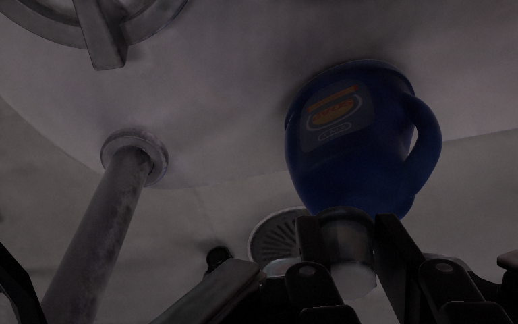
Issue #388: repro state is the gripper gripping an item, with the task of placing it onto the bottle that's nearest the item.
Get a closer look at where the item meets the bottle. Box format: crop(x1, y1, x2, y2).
crop(210, 90, 430, 310)
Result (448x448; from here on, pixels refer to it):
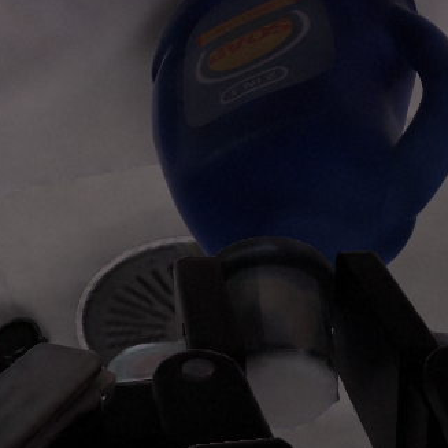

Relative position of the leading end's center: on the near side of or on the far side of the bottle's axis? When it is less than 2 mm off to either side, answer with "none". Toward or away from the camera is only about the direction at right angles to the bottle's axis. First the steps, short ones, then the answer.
Leading end at (265, 290), bottle at (308, 256)
Gap along the axis ≈ 22.8 mm
Pushed straight on, it lands at (256, 210)
Its miss has a component of 52.2 px to the near side
Scale that way ≈ 3.71 px/mm
Offset = 52.2 / 3.71 = 14.1 mm
Answer: Near side
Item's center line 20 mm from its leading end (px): (277, 373)
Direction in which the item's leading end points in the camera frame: [0.05, -0.55, 0.83]
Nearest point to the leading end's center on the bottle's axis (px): (323, 338)
